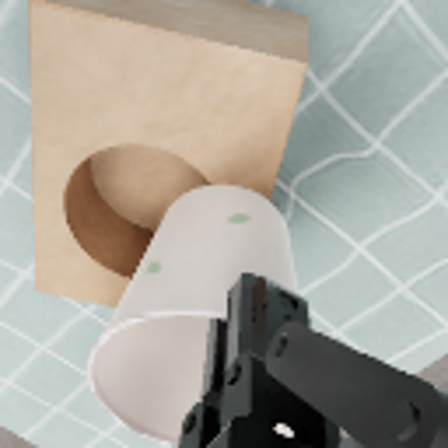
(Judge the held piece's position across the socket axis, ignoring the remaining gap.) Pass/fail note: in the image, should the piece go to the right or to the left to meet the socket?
To the left

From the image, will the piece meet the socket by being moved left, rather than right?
Yes

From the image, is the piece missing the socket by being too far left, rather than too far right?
No

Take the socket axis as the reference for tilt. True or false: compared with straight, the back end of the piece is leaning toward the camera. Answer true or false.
false

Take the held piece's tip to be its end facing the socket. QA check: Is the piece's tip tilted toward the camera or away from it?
The tip is tilted 4° toward the camera.

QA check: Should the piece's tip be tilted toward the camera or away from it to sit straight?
The tip should be tilted 4° away from the camera.
